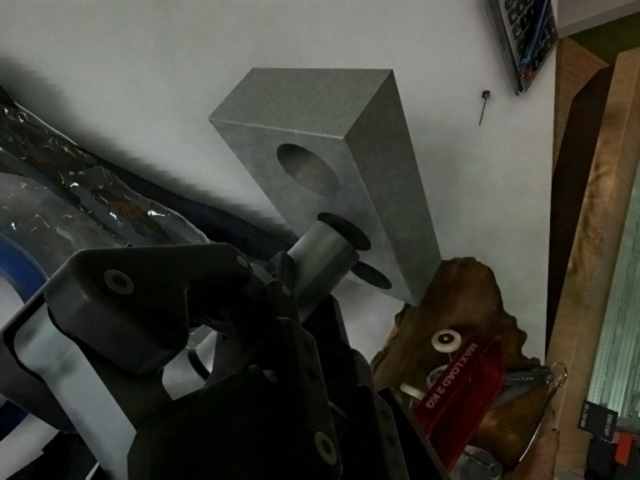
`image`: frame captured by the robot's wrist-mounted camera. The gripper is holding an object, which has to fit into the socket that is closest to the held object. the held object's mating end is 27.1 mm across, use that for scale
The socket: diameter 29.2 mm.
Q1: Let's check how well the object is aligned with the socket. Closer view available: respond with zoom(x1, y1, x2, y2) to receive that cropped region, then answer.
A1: zoom(270, 160, 410, 300)
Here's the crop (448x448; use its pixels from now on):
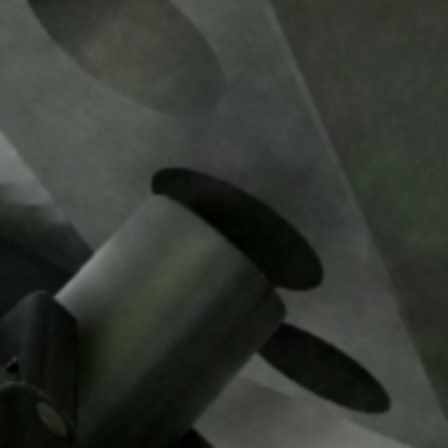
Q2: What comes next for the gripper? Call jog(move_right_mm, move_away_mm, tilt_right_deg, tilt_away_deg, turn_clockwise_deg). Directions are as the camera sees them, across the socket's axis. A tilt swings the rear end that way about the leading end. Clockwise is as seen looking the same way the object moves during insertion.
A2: jog(0.0, -1.5, 9, -10, 0)
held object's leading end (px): (220, 254)
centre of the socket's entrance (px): (235, 231)
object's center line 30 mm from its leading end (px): (82, 406)
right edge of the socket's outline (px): (319, 285)
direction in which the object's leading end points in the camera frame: [0.67, -0.73, 0.14]
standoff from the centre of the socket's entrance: 3.8 mm
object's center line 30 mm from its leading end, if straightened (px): (111, 424)
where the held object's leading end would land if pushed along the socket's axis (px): (233, 234)
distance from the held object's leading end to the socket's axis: 1.5 mm
